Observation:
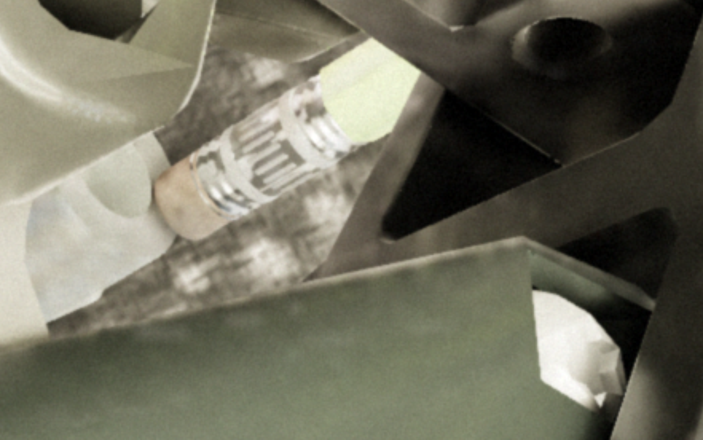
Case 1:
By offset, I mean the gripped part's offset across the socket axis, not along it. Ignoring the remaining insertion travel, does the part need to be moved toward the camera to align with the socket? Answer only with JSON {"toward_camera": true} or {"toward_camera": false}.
{"toward_camera": true}
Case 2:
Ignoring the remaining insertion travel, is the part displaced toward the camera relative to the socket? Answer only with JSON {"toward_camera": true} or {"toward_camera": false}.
{"toward_camera": false}
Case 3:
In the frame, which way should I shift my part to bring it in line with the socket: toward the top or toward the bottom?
top
